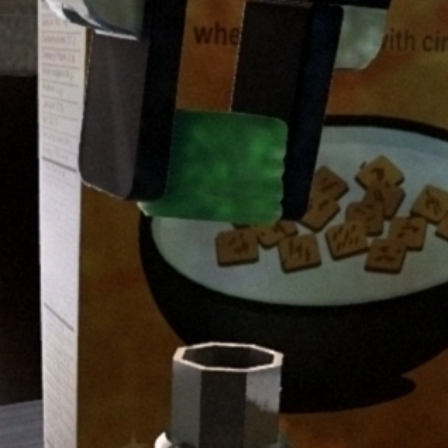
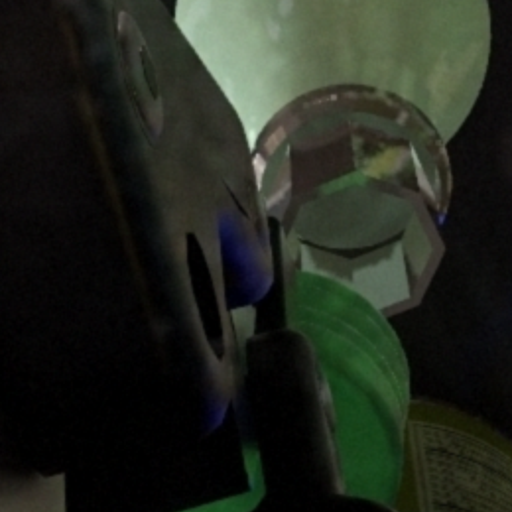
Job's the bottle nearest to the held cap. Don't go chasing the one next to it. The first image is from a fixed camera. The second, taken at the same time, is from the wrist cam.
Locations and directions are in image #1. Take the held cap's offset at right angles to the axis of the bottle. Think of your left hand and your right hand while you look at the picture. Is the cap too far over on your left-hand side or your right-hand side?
It's too far over on the left-hand side.
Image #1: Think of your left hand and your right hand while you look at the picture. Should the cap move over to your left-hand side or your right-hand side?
It should move over to the right-hand side.
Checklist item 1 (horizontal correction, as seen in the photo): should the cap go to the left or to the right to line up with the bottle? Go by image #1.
Right
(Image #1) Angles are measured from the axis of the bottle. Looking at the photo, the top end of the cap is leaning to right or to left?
right
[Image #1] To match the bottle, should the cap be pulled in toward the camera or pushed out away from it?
Pulled in
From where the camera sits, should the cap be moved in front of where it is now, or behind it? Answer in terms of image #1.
in front
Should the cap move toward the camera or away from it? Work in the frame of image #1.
toward
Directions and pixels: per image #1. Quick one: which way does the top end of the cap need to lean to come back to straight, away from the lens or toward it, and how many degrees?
Toward the lens, 7°
